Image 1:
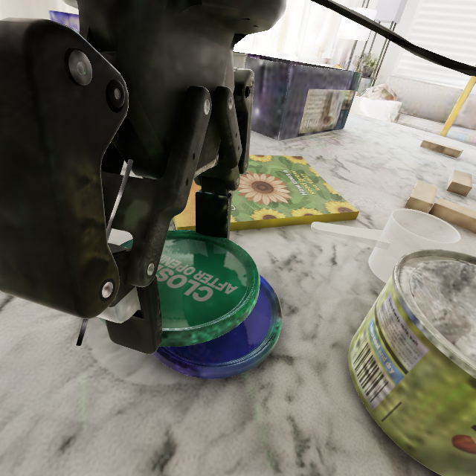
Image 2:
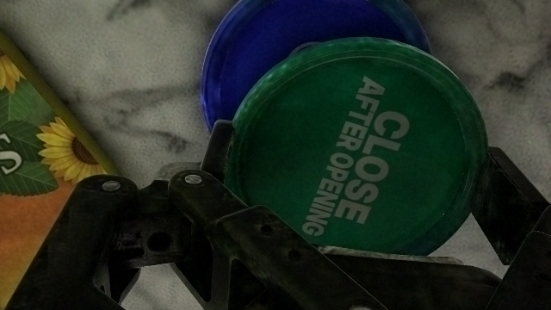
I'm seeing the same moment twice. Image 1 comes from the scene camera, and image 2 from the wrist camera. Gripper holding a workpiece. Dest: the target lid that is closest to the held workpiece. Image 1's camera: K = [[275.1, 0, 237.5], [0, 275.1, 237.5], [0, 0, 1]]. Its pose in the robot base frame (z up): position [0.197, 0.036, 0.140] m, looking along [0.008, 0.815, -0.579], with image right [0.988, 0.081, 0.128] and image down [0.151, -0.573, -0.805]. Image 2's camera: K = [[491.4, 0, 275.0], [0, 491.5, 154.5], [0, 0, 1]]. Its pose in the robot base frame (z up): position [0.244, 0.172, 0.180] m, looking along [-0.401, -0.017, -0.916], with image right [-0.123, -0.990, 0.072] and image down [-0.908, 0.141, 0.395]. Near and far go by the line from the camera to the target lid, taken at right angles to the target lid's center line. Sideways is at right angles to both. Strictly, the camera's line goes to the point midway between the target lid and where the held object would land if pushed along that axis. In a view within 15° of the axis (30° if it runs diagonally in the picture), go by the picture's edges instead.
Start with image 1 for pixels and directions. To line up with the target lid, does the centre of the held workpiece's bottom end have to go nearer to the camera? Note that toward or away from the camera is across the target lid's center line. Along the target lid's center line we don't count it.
No
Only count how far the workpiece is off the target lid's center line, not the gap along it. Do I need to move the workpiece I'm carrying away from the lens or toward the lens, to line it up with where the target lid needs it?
I need to move it away from the lens.
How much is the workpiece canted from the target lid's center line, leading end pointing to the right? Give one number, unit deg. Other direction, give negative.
1
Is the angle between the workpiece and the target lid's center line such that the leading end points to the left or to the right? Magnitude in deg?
Right, 1°
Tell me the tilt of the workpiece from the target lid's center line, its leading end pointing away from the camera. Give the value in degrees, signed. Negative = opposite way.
-5
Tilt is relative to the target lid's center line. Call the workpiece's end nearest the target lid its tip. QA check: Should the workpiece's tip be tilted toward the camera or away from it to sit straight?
The tip should be tilted 5° away from the camera.
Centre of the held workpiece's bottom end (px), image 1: [180, 280]
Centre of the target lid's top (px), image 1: [213, 302]
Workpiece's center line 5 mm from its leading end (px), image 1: [180, 272]
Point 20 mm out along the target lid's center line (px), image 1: [216, 278]
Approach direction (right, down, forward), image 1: [-0.13, 0.81, 0.58]
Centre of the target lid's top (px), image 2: [320, 95]
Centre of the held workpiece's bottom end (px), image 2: [353, 164]
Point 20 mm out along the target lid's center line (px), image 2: [329, 112]
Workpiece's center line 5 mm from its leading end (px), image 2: [355, 171]
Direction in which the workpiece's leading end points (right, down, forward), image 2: [0.01, -0.44, 0.90]
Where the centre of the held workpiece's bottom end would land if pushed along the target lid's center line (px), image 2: [340, 141]
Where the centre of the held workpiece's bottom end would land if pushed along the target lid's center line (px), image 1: [180, 305]
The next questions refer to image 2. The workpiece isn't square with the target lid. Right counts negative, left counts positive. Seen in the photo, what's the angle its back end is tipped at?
5°
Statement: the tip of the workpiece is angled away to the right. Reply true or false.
true
